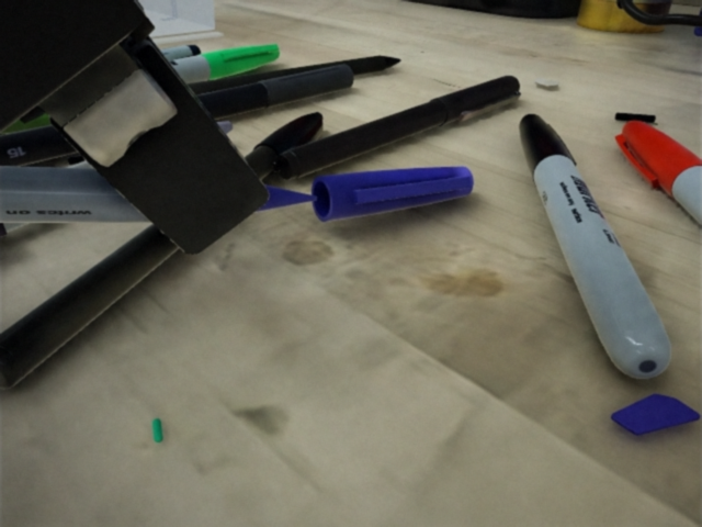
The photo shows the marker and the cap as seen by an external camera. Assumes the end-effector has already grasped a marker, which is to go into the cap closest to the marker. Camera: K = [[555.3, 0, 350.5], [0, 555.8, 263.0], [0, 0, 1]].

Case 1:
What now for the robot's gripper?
Swing the marker's rear end 7° toward the bottom of the picture and 4° toward the viewer, pivoting on its leading end. Shift the marker 6.4 mm away from the viewer. Then guide it straight in.
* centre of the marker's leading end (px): (316, 198)
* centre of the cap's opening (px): (321, 199)
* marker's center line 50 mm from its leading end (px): (90, 195)
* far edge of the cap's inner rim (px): (313, 200)
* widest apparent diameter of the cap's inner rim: 36 px
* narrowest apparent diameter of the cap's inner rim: 16 px
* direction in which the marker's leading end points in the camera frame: [0.90, -0.04, 0.43]
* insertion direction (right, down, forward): [0.86, -0.17, 0.48]
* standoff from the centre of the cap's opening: 4.5 mm
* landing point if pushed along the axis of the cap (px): (332, 196)
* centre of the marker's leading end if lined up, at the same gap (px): (305, 201)
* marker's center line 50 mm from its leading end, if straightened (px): (95, 225)
